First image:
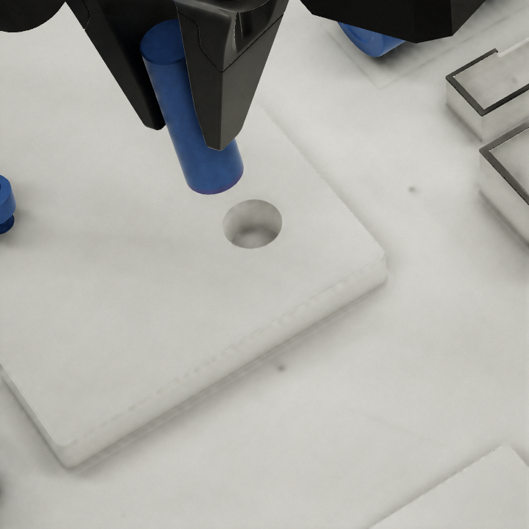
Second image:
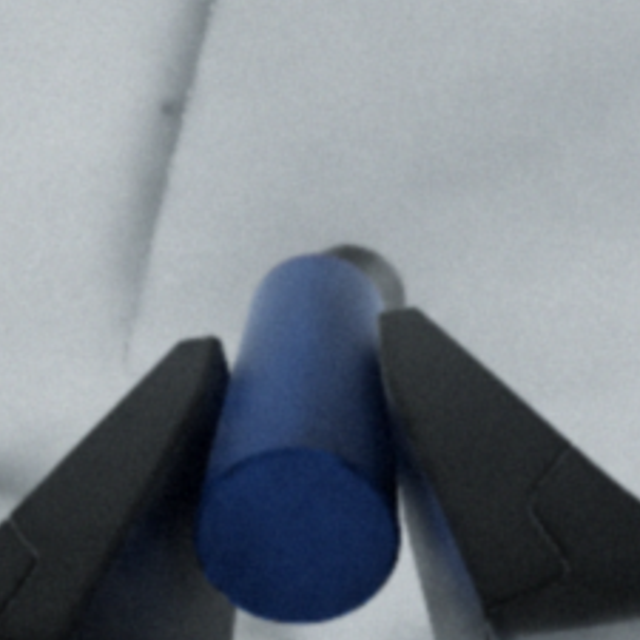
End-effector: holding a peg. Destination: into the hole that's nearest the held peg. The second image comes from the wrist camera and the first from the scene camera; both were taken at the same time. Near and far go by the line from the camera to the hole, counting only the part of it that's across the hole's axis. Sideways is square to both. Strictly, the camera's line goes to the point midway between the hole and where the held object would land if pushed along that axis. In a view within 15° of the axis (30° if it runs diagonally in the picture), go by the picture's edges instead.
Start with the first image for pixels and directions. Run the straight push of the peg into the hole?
No. Tilt the peg's back end 6° right and 6° towards the camera, pivoting on its leading end. Shift the peg 7.7 mm right and 5.7 mm away from the camera. Then push it straight in.
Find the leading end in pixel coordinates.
(214, 173)
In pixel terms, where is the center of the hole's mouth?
(252, 223)
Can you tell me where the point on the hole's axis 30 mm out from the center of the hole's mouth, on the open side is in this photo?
(241, 159)
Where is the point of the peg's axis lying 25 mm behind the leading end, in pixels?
(192, 109)
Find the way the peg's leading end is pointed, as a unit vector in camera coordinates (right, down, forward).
[0.21, 0.63, 0.75]
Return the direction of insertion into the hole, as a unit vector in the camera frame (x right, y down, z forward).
[0.09, 0.56, 0.82]
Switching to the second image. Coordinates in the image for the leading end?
(316, 317)
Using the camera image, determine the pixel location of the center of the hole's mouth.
(349, 300)
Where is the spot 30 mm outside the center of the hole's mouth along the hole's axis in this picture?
(315, 380)
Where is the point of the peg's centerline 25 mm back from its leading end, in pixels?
(312, 405)
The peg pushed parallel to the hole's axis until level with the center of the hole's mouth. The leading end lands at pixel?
(354, 238)
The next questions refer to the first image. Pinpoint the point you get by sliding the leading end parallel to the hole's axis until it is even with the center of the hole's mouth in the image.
(227, 244)
